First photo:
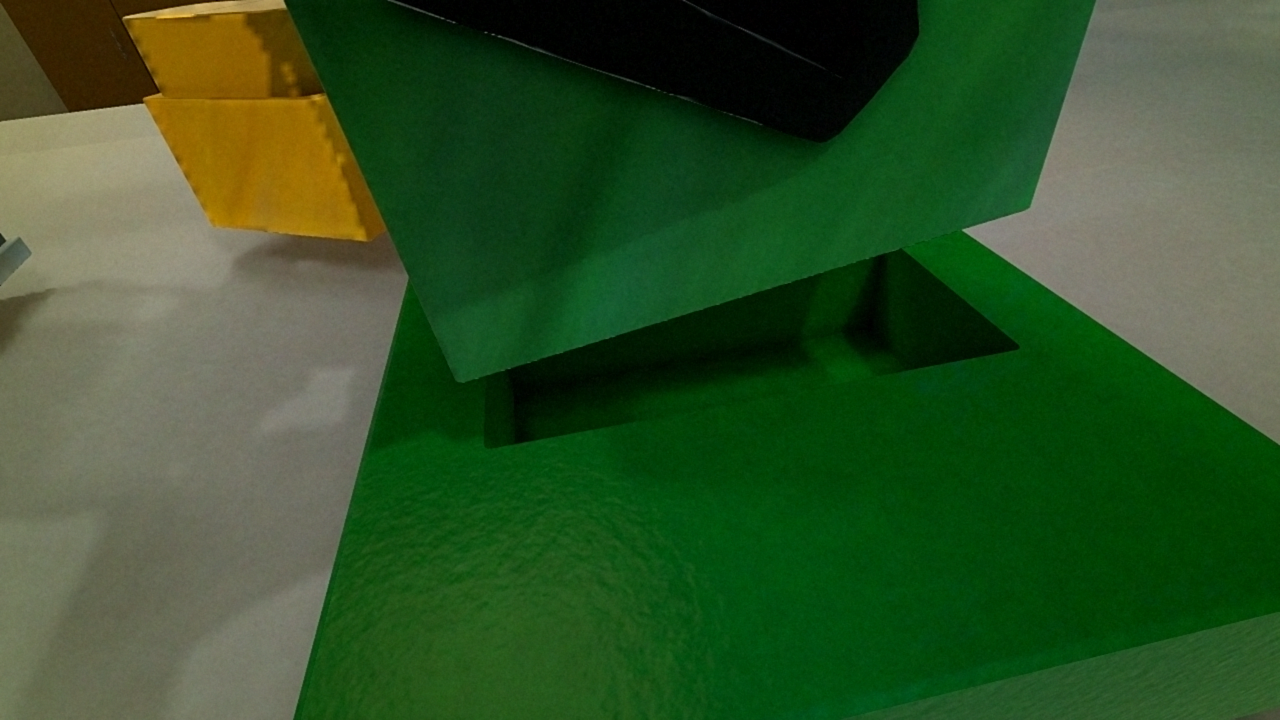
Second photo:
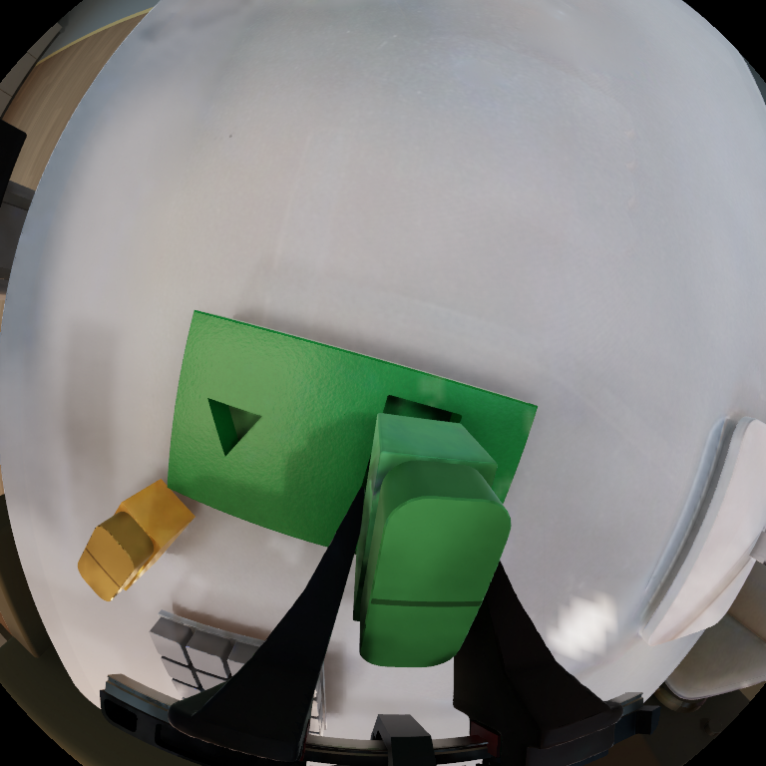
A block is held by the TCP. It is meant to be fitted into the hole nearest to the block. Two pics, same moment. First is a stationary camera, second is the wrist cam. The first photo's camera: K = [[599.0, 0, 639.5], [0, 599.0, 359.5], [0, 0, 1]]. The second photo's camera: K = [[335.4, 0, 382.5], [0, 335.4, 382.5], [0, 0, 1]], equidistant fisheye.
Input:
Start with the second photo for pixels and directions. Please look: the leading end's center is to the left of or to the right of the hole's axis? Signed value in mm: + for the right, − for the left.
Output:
0
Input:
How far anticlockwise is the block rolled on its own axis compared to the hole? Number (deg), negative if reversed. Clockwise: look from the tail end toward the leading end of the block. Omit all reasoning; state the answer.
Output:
7
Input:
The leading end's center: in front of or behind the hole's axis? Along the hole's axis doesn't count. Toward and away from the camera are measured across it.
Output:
behind
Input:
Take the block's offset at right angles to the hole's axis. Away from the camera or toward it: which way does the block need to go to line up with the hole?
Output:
toward
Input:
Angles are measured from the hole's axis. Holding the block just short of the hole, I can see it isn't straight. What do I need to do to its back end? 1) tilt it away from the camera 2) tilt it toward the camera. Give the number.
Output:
2
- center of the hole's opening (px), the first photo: (724, 321)
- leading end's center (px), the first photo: (707, 224)
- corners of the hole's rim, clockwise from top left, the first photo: (488, 300), (885, 235), (1023, 348), (483, 450)
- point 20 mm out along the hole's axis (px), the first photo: (724, 174)
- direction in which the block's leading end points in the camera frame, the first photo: [0.13, 0.75, 0.65]
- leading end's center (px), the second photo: (405, 495)
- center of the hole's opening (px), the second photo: (403, 476)
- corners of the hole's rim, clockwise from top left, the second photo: (388, 394), (462, 415), (417, 544), (348, 528)
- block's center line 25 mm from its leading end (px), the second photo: (413, 531)
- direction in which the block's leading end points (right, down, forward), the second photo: [-0.03, -0.16, 0.99]
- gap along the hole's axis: 15 mm
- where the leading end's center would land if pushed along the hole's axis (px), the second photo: (403, 481)
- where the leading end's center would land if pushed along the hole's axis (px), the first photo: (708, 327)
